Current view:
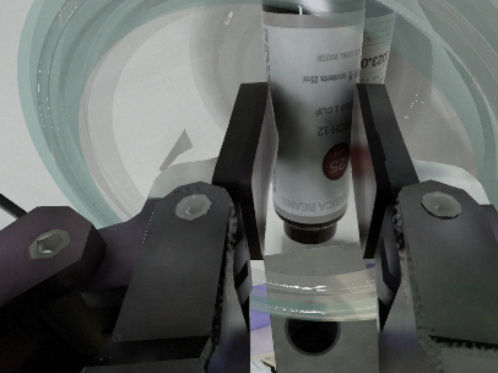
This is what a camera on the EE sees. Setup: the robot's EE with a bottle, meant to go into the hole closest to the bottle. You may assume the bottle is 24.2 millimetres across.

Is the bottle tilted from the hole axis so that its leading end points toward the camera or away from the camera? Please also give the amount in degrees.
Toward, 11°

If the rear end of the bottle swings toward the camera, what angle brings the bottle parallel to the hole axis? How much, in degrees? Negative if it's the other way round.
+11
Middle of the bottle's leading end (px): (310, 226)
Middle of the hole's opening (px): (312, 326)
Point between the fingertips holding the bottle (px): (312, 117)
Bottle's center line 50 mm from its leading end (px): (311, 77)
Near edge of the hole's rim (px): (311, 353)
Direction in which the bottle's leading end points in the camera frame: [0.02, 0.84, 0.54]
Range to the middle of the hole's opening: 18.5 cm
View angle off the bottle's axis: 50°
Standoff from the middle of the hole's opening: 79 mm
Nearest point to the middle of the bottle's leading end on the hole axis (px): (316, 225)
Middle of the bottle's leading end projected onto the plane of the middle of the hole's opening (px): (308, 326)
